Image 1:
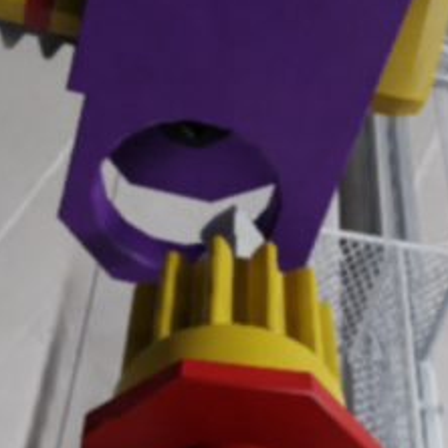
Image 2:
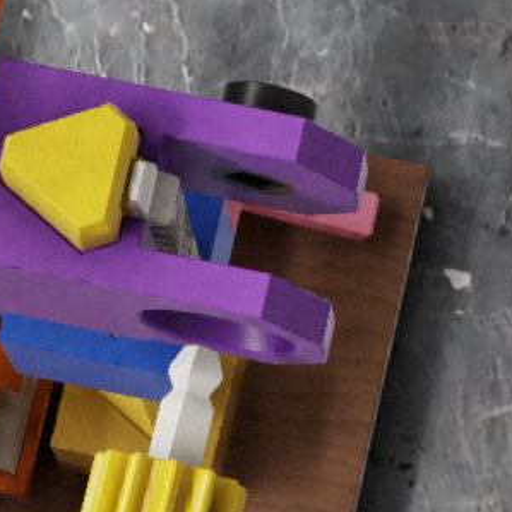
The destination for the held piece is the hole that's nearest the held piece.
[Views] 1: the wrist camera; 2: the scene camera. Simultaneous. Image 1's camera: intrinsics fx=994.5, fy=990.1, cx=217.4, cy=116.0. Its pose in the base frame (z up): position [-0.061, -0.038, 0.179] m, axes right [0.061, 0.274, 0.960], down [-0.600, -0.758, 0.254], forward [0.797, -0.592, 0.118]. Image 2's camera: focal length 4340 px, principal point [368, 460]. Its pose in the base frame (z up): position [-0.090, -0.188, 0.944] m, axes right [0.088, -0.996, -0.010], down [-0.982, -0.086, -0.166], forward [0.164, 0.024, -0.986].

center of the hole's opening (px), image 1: [194, 111]
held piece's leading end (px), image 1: [232, 220]
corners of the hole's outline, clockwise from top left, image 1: [164, 110], [194, 85], [224, 112], [194, 136]
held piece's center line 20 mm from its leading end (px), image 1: [230, 304]
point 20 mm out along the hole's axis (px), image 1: [188, 172]
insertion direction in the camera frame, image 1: [0.03, -0.50, 0.86]
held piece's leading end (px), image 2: [202, 348]
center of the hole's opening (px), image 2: [252, 181]
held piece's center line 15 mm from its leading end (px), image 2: [181, 430]
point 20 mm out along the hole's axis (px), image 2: [228, 289]
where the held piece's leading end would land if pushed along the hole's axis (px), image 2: [241, 169]
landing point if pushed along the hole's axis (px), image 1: [234, 113]
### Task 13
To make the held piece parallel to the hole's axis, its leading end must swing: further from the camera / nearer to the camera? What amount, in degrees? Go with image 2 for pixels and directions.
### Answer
further, 0.4°
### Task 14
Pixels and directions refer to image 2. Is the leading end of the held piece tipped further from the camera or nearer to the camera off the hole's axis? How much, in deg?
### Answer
nearer, 0.4°
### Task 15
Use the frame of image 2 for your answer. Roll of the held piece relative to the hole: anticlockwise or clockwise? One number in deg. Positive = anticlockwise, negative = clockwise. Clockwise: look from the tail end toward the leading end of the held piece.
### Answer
-6.0
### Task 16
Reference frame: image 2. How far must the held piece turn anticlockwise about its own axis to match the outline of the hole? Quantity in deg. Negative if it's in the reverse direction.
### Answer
+6.0
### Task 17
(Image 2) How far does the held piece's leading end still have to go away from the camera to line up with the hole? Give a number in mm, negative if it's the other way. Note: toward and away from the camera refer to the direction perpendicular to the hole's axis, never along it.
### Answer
+7
